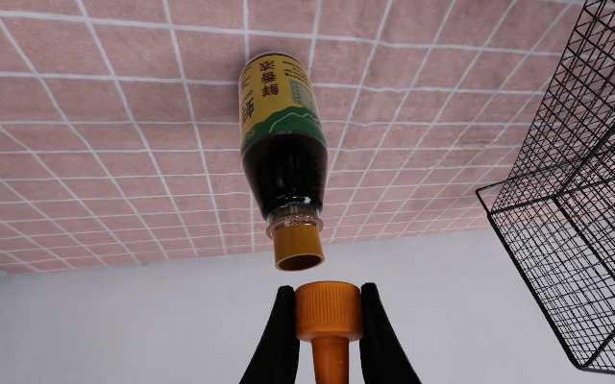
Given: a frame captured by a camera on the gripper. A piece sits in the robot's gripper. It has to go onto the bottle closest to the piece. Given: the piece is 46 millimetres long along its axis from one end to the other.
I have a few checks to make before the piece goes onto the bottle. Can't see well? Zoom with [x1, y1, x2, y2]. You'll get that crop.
[230, 194, 420, 384]
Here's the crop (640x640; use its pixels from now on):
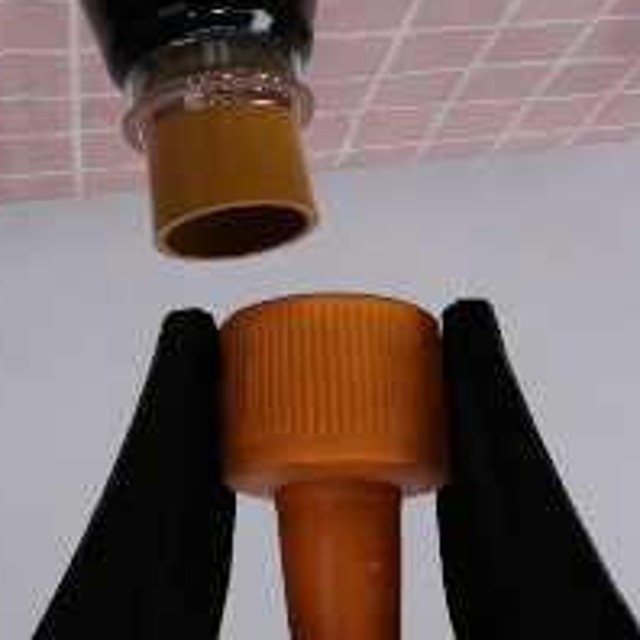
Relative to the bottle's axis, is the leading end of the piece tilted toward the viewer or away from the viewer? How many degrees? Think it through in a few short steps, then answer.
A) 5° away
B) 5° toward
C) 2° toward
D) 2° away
If it were straight, the piece would be seen about 77° from end-on
It's seen about 72° from end-on
Its rear end leans 77 - 72 = 5° toward the viewer, so its leading end points away from the viewer
Answer: A
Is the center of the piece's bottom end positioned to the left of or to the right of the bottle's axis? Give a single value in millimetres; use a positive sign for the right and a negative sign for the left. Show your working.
Leading end at x=329, y=330, bottle at x=237, y=232
Gap along the axis ≈ 16.1 mm
Pushed straight on, it lands at x=308, y=221
Its miss has a component of 72.3 px to the right
Scale that way ≈ 6.64 px/mm
Offset = 72.3 / 6.64 = 10.9 mm
Answer: 10.9
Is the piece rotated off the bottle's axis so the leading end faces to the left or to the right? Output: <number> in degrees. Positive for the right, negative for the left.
8
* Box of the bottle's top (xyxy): [153, 200, 319, 261]
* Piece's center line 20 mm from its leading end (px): x=335, y=488
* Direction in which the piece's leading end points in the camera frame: [0.00, -0.79, 0.61]
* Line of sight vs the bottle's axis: 71°
